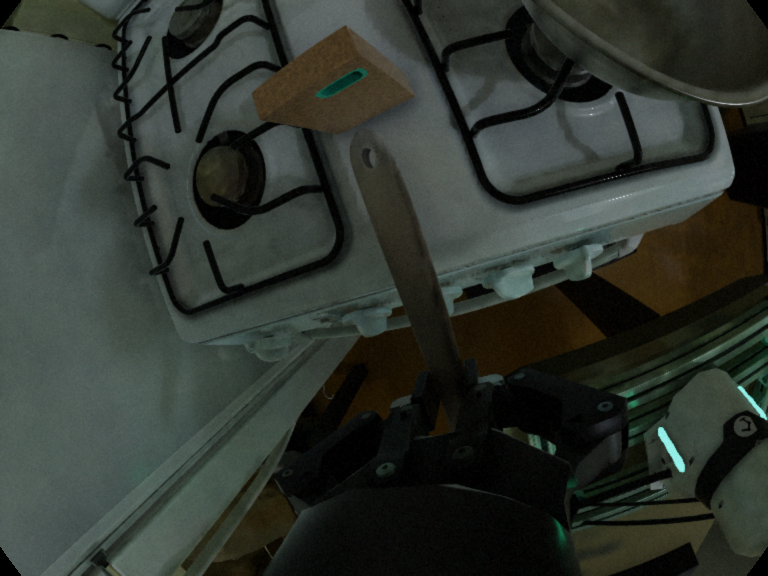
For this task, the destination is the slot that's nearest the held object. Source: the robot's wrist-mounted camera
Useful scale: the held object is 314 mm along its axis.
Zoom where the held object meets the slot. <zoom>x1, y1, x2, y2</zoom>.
<zoom>230, 0, 550, 320</zoom>
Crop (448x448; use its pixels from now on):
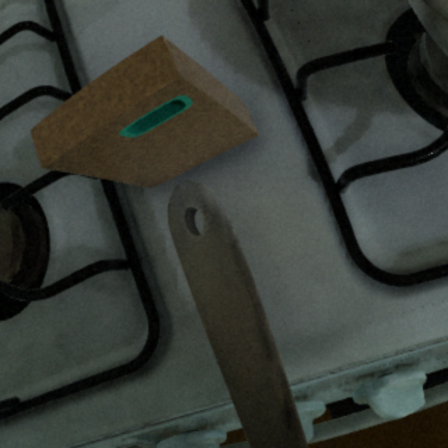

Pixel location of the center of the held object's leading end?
(184, 184)

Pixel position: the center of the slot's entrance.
(156, 117)

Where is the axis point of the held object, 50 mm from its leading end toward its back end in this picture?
(229, 306)

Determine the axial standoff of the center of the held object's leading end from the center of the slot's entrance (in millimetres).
29 mm

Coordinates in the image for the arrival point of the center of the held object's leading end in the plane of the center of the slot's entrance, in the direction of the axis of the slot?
(159, 122)

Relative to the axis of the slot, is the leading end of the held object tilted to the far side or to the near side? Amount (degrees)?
Far side, 1 degree

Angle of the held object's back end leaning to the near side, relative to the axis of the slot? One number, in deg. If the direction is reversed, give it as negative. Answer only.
1

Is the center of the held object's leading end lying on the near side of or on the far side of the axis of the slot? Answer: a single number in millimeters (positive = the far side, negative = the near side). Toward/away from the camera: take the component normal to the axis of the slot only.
5

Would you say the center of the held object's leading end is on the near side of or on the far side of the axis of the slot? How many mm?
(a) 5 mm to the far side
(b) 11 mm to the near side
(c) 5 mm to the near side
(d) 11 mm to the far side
a
